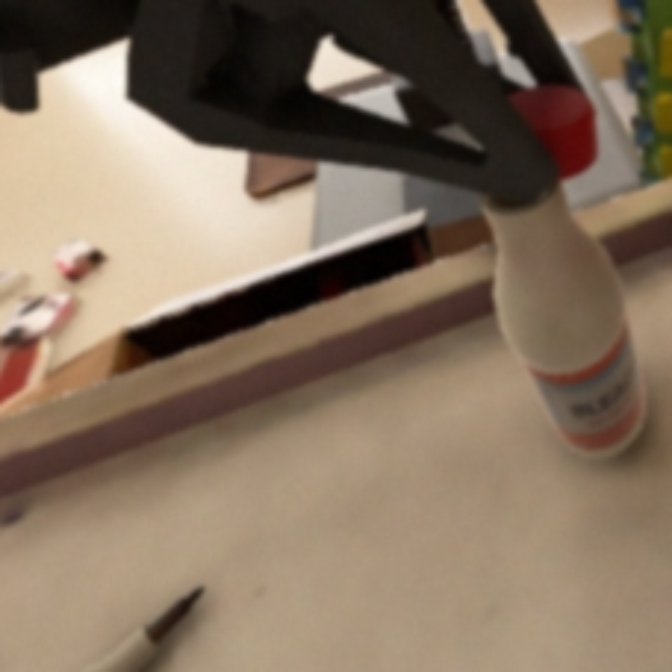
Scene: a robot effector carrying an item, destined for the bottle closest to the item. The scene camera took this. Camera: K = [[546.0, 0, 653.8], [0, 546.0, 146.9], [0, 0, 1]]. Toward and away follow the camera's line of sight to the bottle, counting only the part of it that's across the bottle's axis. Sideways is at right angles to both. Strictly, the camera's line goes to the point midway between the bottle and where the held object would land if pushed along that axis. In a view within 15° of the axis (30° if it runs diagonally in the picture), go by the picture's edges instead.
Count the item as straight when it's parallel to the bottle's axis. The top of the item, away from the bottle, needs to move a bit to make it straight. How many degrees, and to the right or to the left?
8° to the left
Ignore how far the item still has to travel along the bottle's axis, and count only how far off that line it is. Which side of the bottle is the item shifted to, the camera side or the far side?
The far side, 3.8 mm.
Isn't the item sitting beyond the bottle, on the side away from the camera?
Yes
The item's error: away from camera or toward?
Away from the camera.
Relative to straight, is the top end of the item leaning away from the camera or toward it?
It leans 6 degrees away from the camera.
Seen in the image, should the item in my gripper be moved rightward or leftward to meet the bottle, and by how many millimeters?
Leftward, 10.0 mm
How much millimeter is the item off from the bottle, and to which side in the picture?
10.0 mm to the right
